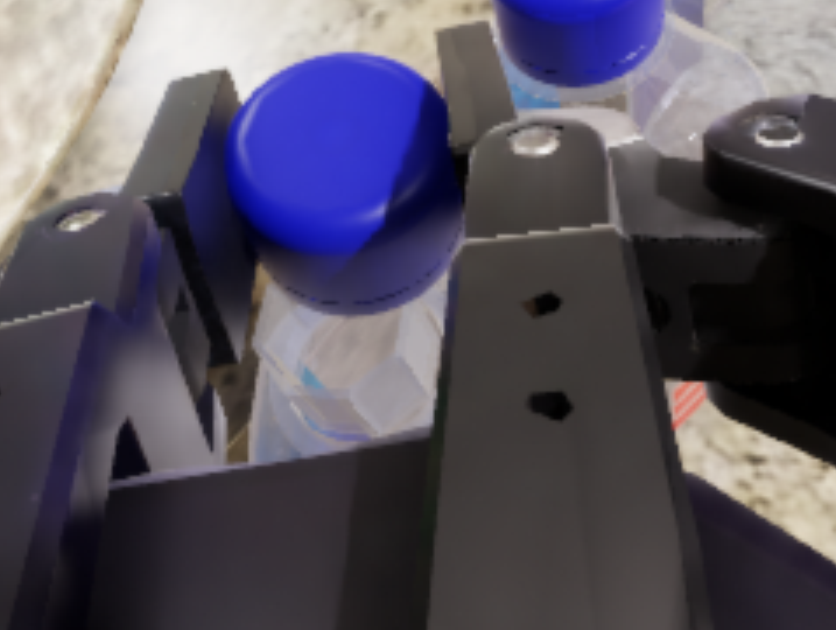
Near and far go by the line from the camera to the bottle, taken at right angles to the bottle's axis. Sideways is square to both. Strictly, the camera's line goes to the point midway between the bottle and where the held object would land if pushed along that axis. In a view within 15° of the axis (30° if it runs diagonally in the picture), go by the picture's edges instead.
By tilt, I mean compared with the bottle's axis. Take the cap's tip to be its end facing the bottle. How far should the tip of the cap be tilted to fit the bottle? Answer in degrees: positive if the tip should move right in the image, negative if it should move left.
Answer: +7°
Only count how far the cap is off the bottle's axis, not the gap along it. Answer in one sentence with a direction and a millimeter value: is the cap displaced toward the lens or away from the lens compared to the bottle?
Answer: It is displaced 7 mm away from the lens.
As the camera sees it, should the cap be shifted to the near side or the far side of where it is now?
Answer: the near side
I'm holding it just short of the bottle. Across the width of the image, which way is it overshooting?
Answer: To the right.
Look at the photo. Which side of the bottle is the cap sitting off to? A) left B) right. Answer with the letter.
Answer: B
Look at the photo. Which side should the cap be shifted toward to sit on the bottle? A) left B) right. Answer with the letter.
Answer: A
